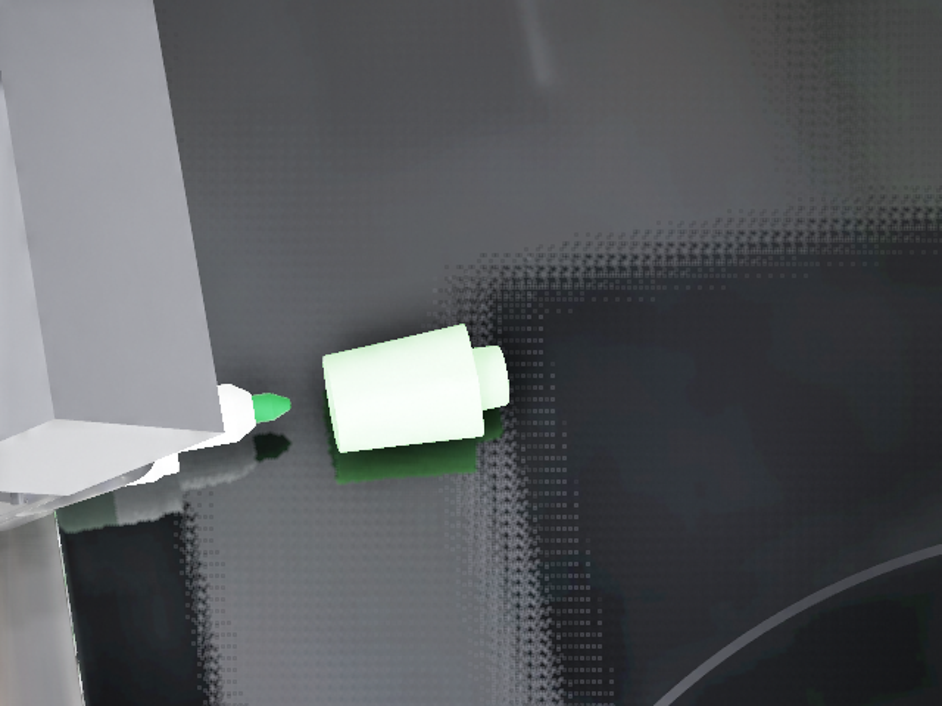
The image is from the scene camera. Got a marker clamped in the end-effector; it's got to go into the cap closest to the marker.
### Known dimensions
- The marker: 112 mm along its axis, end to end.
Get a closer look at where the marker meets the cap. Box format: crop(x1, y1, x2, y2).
crop(160, 300, 370, 510)
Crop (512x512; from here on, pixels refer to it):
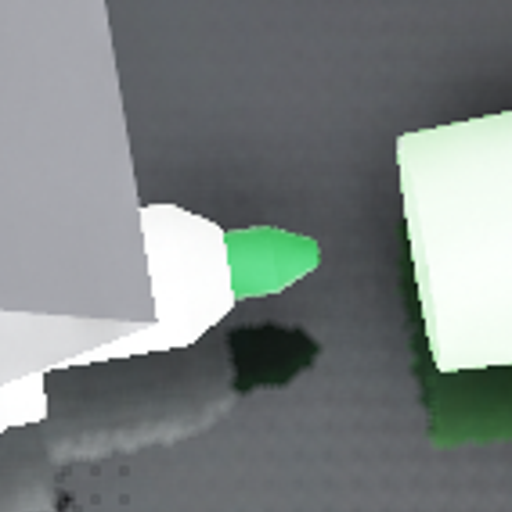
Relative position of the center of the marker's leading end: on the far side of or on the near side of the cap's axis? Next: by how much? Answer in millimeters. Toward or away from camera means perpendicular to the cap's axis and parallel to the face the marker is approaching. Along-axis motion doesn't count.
Can't tell exactly from this view: somewhere between 5.0 mm to the near side and 12.0 mm to the far side. A closer look or another angle would help.
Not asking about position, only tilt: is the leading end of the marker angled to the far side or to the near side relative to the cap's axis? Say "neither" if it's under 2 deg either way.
neither
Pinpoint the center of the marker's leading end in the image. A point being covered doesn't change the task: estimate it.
(317, 251)
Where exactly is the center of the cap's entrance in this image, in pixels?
(419, 253)
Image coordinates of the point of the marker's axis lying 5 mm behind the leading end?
(241, 264)
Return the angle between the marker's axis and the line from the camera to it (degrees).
87
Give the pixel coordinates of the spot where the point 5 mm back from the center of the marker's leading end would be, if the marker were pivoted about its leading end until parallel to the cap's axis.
(241, 264)
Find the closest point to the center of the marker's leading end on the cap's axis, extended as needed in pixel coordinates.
(320, 270)
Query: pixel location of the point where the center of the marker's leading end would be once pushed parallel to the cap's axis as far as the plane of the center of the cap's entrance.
(417, 234)
